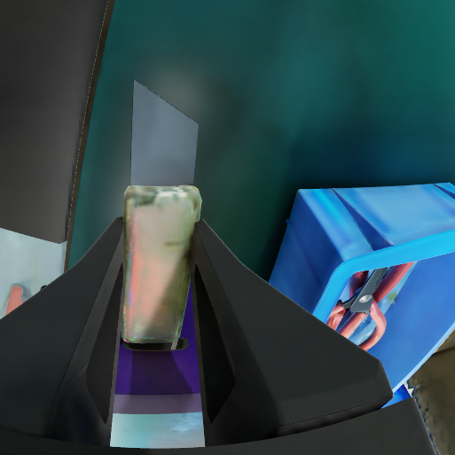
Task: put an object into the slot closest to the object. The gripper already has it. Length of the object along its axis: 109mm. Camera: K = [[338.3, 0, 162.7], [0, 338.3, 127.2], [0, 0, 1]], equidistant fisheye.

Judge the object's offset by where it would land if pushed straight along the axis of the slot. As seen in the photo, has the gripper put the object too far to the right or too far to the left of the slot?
It has put it too far to the left.
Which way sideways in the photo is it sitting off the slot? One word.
left
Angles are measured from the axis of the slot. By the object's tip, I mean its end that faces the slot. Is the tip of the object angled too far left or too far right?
Too far right
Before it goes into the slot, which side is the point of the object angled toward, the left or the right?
It's angled toward the right.
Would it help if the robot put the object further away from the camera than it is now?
Yes
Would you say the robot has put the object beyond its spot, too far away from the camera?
No
